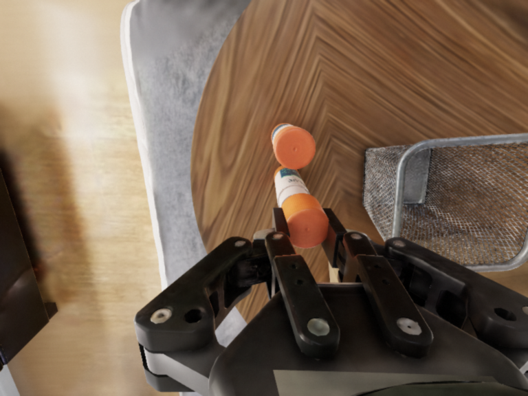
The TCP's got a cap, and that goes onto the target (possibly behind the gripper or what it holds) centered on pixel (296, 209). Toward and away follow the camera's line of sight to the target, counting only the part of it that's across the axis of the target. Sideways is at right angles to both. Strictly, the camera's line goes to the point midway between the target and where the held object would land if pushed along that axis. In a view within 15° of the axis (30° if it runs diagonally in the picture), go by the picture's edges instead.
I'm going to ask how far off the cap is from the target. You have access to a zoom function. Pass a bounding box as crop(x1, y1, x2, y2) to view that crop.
crop(240, 160, 340, 260)
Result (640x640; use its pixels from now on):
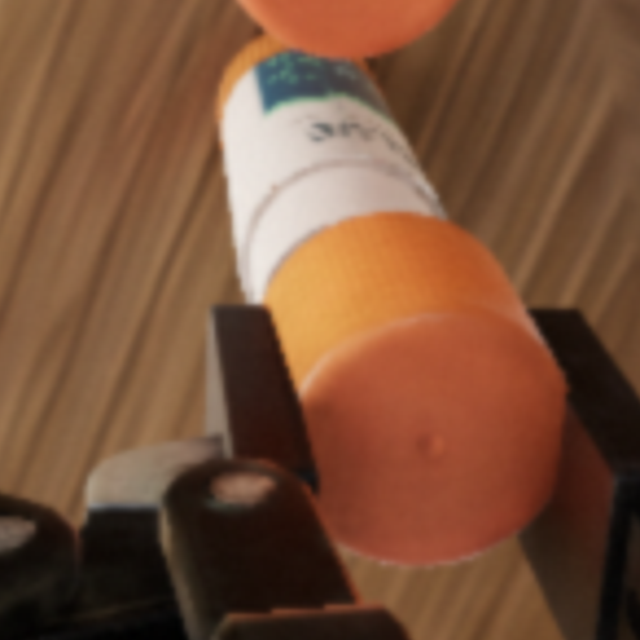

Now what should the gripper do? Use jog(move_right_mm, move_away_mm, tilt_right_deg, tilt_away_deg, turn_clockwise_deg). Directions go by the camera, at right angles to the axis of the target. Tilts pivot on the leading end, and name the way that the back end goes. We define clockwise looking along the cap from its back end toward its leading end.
jog(-1.6, 2.4, -1, -4, 0)
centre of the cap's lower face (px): (385, 333)
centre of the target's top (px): (363, 315)
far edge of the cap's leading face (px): (422, 441)
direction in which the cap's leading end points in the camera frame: [-0.03, -0.37, 0.93]
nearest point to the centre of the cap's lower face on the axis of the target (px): (377, 358)
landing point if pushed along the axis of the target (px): (371, 292)
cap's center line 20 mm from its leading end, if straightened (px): (413, 411)
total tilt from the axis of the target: 4°
